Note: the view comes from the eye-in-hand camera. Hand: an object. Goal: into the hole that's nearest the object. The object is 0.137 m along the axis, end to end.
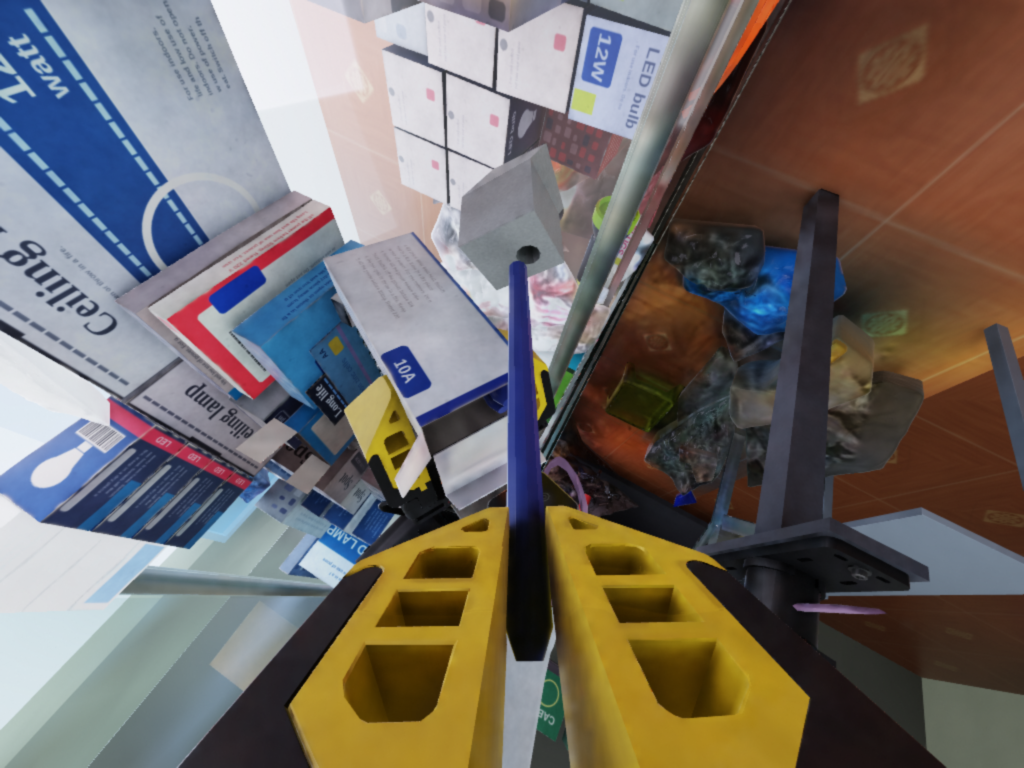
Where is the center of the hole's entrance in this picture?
(528, 255)
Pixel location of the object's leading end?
(517, 268)
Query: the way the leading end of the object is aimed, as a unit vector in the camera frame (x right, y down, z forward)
[-0.01, -0.80, 0.60]
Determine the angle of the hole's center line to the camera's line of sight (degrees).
43
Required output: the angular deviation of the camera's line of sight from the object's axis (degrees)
36
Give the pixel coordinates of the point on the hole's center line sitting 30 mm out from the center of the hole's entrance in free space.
(530, 306)
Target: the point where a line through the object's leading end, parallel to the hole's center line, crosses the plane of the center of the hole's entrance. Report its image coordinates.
(517, 249)
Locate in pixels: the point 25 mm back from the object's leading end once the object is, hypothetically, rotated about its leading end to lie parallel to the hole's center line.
(519, 313)
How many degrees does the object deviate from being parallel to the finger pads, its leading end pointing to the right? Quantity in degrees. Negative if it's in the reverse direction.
0
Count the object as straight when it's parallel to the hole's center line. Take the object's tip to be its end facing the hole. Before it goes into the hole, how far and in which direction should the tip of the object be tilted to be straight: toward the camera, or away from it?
9° toward the camera
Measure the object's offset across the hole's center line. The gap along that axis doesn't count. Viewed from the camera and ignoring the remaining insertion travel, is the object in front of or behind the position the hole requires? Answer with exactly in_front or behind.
in_front
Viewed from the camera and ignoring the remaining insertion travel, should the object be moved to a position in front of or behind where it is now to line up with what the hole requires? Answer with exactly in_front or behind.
behind
